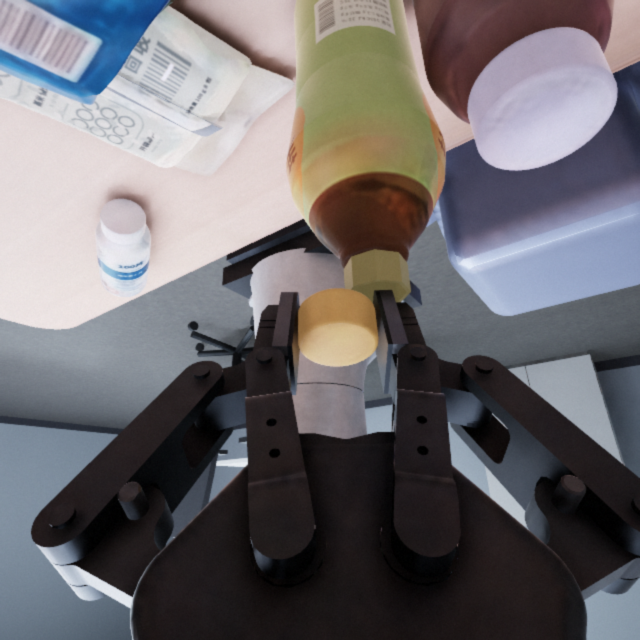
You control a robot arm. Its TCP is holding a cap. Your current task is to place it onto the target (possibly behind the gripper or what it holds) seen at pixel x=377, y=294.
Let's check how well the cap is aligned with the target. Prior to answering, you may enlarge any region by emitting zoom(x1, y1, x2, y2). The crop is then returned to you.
zoom(240, 190, 470, 420)
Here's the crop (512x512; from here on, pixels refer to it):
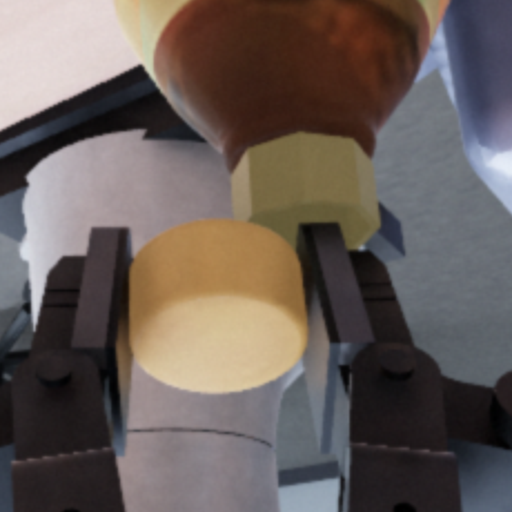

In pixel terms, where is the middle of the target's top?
[307, 233]

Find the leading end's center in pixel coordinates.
[214, 274]

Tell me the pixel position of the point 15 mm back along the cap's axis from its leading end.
[218, 341]

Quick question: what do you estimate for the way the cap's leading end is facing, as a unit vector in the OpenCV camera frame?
[-0.02, -0.78, 0.63]

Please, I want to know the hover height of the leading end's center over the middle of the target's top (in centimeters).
0.51 cm

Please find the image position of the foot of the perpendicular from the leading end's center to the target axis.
[309, 259]

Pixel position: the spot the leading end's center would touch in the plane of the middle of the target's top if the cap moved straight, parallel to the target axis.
[213, 248]

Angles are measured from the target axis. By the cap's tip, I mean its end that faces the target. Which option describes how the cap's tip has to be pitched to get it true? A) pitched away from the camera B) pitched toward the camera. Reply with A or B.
B

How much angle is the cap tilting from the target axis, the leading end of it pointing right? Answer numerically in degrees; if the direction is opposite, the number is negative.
-1

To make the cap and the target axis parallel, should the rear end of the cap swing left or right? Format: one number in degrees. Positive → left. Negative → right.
1

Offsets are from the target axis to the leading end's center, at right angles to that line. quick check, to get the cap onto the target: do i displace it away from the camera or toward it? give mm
toward the camera, 3.2 mm

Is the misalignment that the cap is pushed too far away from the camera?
Yes
